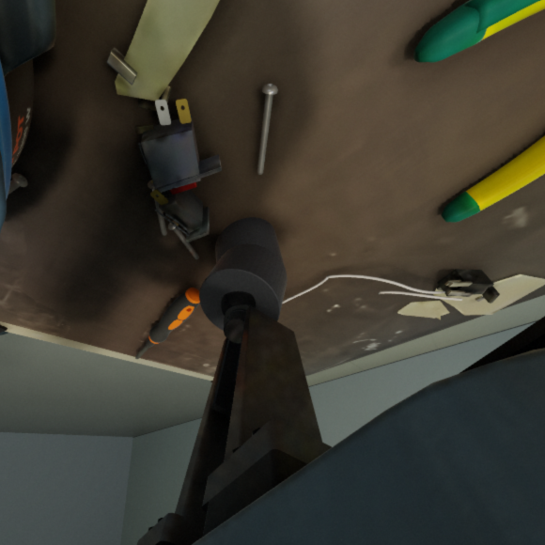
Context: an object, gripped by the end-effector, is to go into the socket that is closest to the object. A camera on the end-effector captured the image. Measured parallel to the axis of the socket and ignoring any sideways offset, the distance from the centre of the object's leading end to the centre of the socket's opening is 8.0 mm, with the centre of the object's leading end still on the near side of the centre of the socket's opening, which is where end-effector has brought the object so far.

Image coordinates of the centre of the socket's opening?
[238, 306]

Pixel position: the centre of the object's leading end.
[241, 320]

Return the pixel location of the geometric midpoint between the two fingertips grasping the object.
[258, 337]

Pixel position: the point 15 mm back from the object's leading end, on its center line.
[236, 332]

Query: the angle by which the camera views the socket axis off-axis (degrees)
40

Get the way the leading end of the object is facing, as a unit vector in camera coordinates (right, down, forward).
[0.16, -0.40, 0.90]

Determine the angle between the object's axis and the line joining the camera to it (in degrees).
27

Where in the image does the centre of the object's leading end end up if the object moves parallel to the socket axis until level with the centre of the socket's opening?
[244, 312]

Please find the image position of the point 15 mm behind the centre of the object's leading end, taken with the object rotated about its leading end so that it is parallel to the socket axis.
[234, 338]

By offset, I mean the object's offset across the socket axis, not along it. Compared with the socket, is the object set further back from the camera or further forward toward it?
Further back

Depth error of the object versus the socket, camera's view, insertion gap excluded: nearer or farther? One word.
farther

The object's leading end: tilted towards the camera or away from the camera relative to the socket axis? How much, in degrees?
17 degrees away

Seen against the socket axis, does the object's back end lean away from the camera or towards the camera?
towards
